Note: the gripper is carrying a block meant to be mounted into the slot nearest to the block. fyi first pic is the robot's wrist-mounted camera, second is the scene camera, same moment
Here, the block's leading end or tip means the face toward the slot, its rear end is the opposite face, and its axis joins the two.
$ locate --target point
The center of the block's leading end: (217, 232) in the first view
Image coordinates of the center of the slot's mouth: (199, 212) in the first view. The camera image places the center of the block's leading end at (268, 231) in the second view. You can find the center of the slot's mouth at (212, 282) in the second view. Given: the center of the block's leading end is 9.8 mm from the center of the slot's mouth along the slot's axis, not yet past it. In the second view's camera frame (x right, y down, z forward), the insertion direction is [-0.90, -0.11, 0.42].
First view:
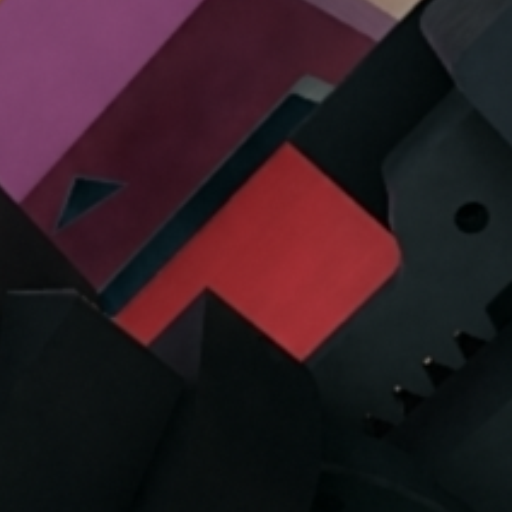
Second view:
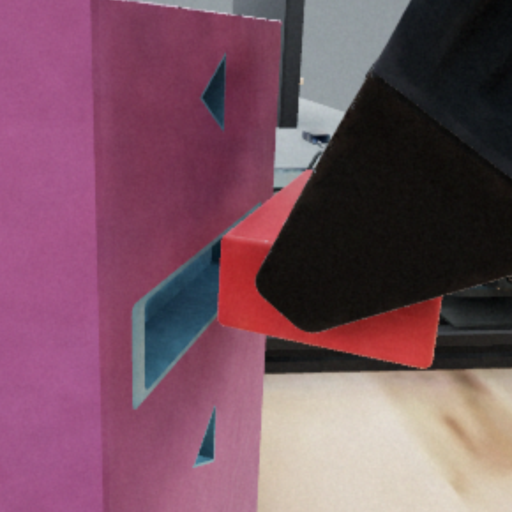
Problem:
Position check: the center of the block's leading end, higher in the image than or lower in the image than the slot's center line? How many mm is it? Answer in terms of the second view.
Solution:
11.5 mm higher
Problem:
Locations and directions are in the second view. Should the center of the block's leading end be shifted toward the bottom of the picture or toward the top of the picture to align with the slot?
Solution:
Down
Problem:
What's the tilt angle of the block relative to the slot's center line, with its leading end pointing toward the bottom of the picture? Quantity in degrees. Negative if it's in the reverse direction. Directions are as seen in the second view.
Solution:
-1
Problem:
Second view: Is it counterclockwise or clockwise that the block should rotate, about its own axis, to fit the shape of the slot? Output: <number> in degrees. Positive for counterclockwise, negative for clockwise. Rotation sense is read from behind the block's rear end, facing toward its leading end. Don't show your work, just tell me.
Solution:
1
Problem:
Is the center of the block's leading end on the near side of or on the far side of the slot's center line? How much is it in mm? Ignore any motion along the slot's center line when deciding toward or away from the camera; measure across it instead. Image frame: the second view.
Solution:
0.4 mm to the far side
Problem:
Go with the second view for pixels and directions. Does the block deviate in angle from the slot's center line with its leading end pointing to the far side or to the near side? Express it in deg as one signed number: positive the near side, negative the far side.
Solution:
1
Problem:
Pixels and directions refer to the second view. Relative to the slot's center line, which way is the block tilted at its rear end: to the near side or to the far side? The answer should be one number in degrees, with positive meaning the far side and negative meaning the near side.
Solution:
1
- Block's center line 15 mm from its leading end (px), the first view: (268, 295)
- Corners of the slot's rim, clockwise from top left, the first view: (291, 92), (325, 105), (119, 318), (73, 319)
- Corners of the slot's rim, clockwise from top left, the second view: (144, 302), (257, 208), (254, 269), (144, 392)
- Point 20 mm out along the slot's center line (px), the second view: (313, 299)
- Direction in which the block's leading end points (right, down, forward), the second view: [-0.90, -0.12, 0.41]
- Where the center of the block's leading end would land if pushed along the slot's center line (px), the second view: (221, 225)
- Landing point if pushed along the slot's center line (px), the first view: (186, 192)
